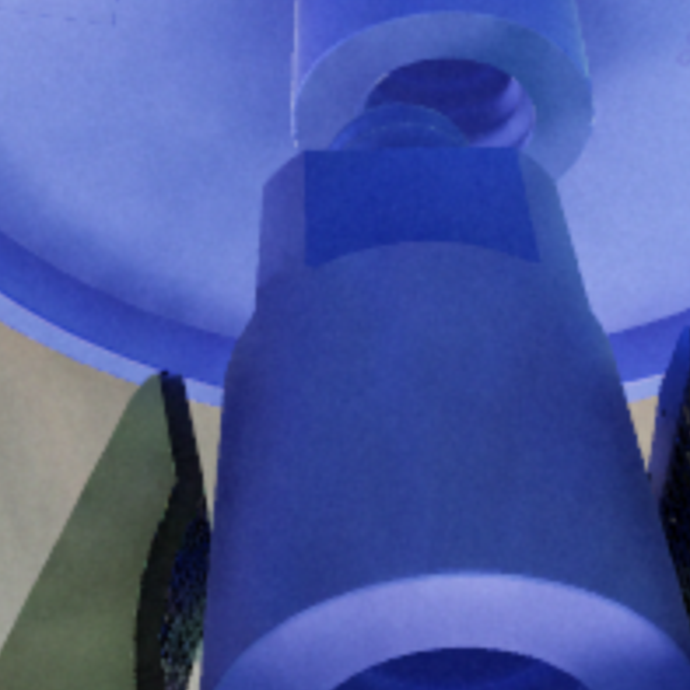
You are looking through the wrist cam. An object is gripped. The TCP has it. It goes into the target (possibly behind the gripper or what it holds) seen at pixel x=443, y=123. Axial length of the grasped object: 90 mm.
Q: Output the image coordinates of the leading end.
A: [395, 152]

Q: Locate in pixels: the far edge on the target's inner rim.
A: [446, 183]

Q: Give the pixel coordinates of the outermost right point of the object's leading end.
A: [458, 147]

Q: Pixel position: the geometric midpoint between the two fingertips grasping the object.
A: [421, 367]

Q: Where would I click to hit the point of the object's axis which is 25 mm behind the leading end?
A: [406, 263]

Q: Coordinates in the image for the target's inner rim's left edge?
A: [353, 128]

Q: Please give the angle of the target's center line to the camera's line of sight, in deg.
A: 46.2

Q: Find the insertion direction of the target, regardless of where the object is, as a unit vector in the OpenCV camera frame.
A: [0.00, -0.65, 0.76]

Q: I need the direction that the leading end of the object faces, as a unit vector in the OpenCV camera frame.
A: [-0.02, -0.45, 0.89]

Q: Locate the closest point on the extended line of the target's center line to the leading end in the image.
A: [445, 150]

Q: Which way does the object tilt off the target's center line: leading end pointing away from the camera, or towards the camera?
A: away

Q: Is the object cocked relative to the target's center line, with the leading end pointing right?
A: no

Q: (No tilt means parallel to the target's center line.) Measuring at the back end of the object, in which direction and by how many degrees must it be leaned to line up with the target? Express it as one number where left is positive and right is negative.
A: +2.0°
